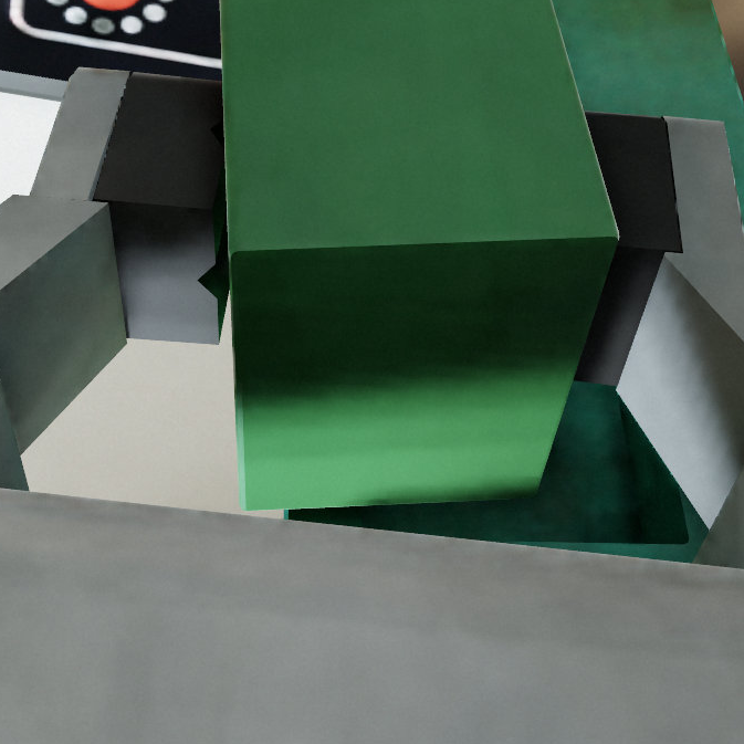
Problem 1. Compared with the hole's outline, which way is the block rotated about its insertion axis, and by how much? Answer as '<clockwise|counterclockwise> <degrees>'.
counterclockwise 4.1
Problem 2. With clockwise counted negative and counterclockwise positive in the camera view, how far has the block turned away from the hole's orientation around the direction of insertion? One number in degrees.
+4.1°
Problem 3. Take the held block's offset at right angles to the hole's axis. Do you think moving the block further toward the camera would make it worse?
Yes
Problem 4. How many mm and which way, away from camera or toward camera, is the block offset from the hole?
3.3 mm toward the camera.
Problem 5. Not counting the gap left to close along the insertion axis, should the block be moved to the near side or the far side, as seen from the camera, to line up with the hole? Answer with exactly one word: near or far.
far
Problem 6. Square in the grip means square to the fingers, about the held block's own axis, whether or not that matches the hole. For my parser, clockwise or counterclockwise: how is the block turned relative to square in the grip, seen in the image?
counterclockwise
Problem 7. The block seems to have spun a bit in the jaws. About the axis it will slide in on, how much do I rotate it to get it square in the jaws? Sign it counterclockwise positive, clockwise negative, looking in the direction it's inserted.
-9.7°
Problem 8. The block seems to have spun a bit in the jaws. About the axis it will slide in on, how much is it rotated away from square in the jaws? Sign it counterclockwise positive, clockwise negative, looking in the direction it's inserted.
9.7°
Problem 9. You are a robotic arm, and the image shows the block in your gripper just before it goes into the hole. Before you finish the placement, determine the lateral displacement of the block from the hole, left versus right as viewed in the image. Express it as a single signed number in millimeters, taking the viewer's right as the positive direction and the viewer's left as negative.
-13.5 mm
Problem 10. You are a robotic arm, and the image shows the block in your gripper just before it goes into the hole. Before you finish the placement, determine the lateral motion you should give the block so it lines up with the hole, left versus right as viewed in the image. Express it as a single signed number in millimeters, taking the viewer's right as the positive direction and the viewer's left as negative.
+13.5 mm
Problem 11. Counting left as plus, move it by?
-13.5 mm
